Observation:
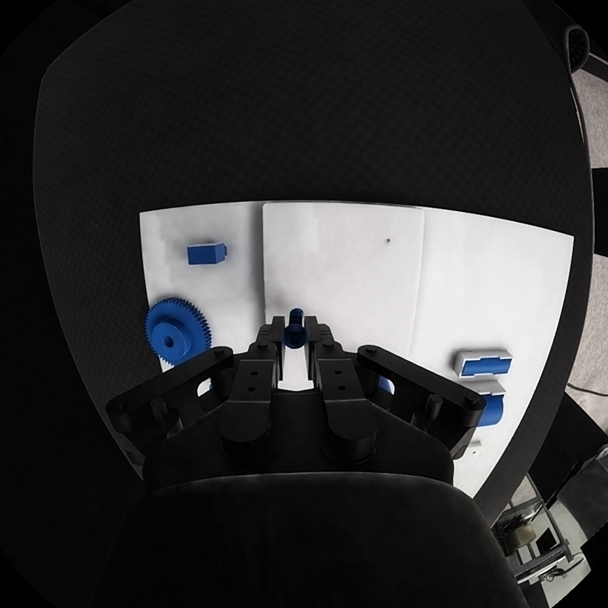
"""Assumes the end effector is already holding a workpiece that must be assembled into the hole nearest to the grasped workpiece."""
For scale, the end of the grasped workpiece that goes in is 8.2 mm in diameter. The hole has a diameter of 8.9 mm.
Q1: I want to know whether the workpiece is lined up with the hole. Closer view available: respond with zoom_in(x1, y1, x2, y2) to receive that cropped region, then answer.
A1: zoom_in(230, 260, 330, 360)
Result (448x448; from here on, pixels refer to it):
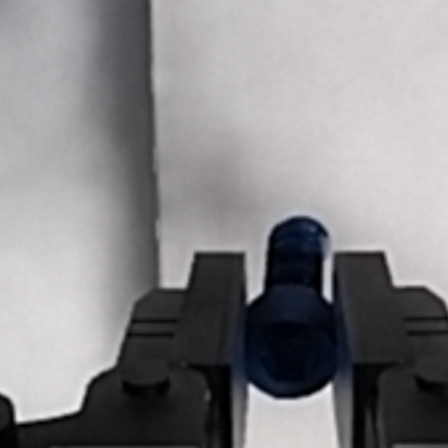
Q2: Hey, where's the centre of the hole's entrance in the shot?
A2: [300, 243]
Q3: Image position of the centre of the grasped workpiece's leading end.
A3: [295, 240]
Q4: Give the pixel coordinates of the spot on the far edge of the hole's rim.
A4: [291, 269]
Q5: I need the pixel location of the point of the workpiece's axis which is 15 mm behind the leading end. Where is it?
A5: [292, 300]
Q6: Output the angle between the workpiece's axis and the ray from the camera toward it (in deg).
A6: 32
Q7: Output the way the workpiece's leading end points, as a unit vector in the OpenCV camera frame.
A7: [0.01, -0.50, 0.86]
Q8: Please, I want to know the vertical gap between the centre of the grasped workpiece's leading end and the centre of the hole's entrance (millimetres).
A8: 11.0
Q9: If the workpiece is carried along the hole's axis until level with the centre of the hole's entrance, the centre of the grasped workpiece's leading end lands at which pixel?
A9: [304, 216]
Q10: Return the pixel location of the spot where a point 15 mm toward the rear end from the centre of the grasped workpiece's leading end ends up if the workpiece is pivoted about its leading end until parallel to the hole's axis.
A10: [281, 279]
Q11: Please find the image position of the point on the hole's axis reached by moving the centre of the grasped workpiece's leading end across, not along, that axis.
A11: [291, 269]
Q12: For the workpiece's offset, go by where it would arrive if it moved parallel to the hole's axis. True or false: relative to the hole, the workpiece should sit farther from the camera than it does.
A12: True
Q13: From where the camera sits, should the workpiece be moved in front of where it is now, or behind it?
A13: behind
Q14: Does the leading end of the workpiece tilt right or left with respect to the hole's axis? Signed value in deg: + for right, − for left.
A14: -9
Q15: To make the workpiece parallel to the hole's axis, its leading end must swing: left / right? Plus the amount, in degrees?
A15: 9 degrees right
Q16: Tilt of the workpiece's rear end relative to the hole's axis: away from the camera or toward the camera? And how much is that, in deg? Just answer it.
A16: 10 degrees away
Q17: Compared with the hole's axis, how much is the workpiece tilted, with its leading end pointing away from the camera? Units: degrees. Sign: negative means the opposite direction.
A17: -10
